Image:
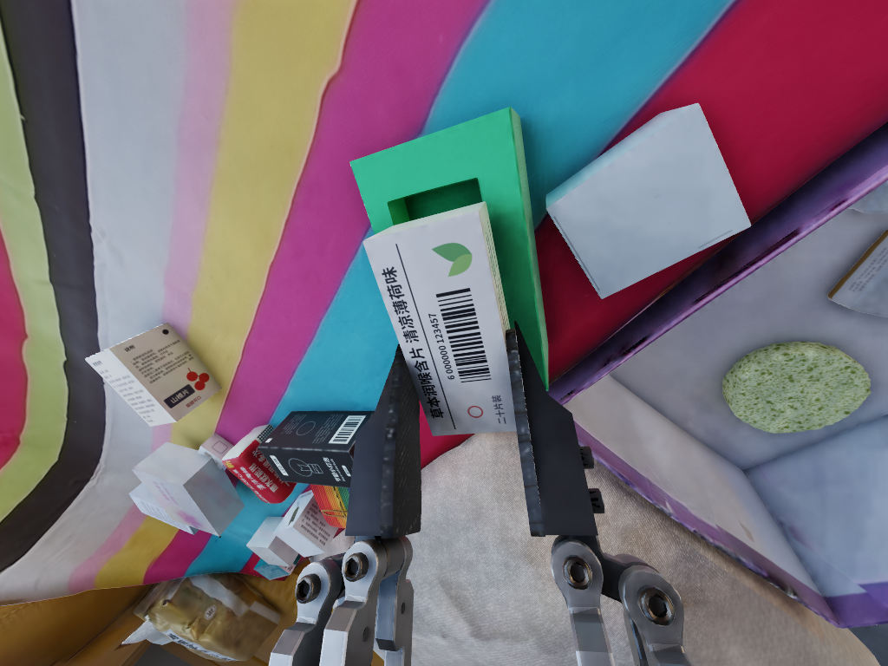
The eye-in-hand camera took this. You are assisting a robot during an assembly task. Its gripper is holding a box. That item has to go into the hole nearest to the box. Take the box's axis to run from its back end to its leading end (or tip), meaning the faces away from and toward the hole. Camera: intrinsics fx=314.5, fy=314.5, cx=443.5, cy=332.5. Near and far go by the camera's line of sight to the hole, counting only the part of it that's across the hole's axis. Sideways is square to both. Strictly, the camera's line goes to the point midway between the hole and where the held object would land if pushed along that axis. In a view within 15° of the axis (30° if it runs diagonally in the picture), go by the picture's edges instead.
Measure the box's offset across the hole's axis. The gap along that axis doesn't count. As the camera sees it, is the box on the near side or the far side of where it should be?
the far side

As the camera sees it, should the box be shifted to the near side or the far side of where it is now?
the near side

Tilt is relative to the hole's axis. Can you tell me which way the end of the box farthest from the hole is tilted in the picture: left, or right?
Right

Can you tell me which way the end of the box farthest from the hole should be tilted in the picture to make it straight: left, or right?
Left

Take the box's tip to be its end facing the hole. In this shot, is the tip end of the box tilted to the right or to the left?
It's tilted to the left.

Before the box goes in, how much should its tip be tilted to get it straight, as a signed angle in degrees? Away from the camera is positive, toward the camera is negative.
-5°

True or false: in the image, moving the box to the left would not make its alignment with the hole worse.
True

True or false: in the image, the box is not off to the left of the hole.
True
